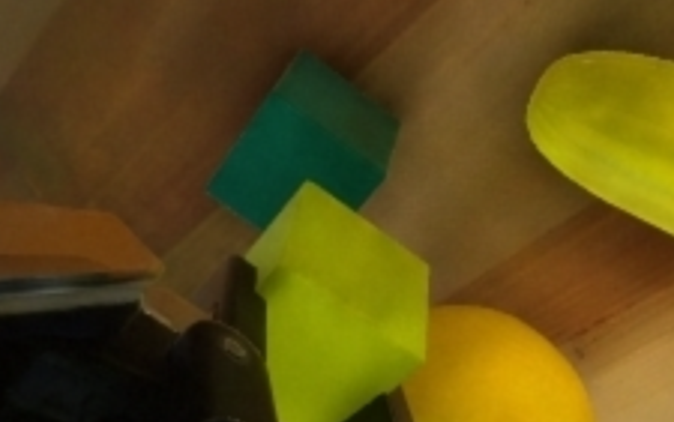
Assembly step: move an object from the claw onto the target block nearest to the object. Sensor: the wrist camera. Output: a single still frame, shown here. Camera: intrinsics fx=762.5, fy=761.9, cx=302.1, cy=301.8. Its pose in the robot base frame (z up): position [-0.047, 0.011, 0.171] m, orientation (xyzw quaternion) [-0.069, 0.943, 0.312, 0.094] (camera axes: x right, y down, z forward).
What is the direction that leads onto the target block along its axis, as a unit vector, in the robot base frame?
[0.00, 0.00, -1.00]
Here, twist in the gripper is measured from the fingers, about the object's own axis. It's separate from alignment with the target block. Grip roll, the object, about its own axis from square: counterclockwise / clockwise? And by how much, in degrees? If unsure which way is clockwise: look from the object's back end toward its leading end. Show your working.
Across its leading end, its midline runs from (265, 229) to (384, 310)
Square in the fingers, that would run from (269, 225) to (379, 314)
So it's rolled about 5° counterclockwise
=> 5 degrees counterclockwise
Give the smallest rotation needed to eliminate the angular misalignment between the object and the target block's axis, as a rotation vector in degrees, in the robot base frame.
[0, 4, 0]
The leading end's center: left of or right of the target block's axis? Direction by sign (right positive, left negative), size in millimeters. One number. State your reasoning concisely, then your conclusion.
Leading end at (326, 270), target block at (291, 185)
Gap along the axis ≈ 18.2 mm
Pushed straight on, it lands at (342, 225)
Its miss has a component of 62.5 px right
Scale that way ≈ 4.67 px/mm
Offset = 62.5 / 4.67 = 13.4 mm
=> 13.4
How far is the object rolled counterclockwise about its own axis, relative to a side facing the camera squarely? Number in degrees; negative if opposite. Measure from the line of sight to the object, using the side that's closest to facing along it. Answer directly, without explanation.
-25
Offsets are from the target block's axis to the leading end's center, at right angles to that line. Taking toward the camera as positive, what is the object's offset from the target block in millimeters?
-4.0 mm
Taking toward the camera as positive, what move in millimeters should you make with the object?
4.0 mm
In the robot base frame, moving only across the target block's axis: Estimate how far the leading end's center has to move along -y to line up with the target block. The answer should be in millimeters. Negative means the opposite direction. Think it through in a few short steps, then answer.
Move right ≈ -13.4 mm, along [-0.96, 0.27, 0.00]
Move farther from the camera ≈ -4.0 mm, along [0.27, 0.96, 0.00]
y: -13.4 × 0.27 + -4.0 × 0.96 = -7.5 mm
=> 7.5
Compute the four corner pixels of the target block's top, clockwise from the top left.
(270, 90), (388, 177), (309, 267), (201, 192)
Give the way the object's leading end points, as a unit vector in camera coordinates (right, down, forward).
[0.15, -0.58, 0.80]
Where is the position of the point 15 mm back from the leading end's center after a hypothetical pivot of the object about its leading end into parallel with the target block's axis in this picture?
(309, 315)
